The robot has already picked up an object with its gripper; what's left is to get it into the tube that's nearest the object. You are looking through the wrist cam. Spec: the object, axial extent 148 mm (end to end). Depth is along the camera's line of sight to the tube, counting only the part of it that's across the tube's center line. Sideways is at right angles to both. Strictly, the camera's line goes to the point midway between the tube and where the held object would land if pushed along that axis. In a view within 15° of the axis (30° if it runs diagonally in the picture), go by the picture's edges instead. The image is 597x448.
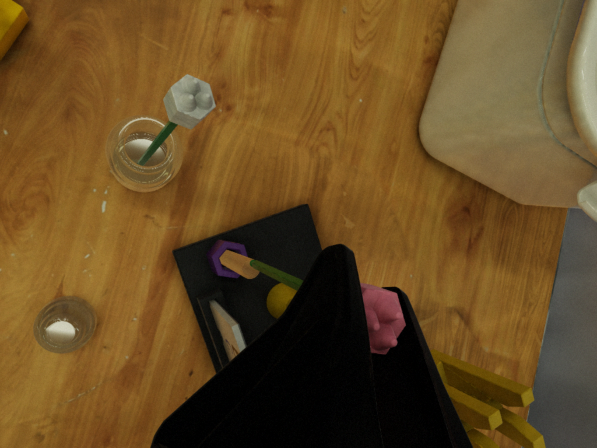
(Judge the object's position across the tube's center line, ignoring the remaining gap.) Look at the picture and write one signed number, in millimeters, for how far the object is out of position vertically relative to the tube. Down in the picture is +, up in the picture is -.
-4 mm
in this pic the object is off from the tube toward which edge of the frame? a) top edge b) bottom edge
a
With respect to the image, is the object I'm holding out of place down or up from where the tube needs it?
up
